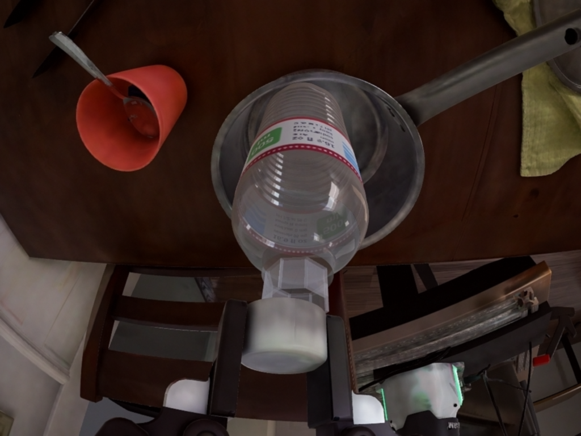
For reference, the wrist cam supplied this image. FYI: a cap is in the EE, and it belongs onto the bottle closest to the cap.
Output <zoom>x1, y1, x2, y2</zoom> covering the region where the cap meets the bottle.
<zoom>210, 250, 360, 400</zoom>
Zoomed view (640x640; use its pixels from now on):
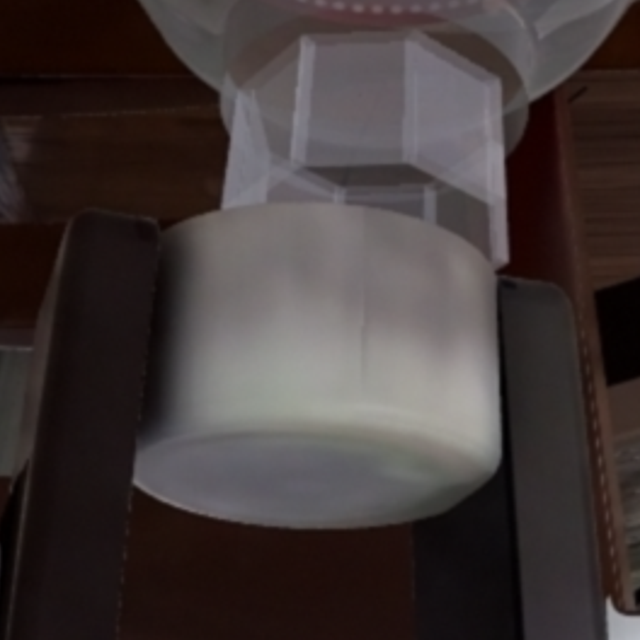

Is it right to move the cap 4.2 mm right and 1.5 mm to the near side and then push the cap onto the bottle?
Not yet. Tilt the cap's tail end 2 degrees left and 5 degrees to the near side, pivoting on its leading end. Then make that move, and guide it straight on.
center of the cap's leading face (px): [313, 290]
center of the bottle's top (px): [368, 237]
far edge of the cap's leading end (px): [311, 361]
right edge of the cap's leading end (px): [496, 293]
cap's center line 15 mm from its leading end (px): [307, 462]
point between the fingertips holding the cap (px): [306, 294]
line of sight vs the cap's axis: 64 degrees
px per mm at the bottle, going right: 12.1
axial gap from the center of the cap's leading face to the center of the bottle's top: 4.6 mm
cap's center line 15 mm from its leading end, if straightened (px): [300, 455]
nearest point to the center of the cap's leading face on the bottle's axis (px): [366, 284]
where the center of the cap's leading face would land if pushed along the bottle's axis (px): [316, 244]
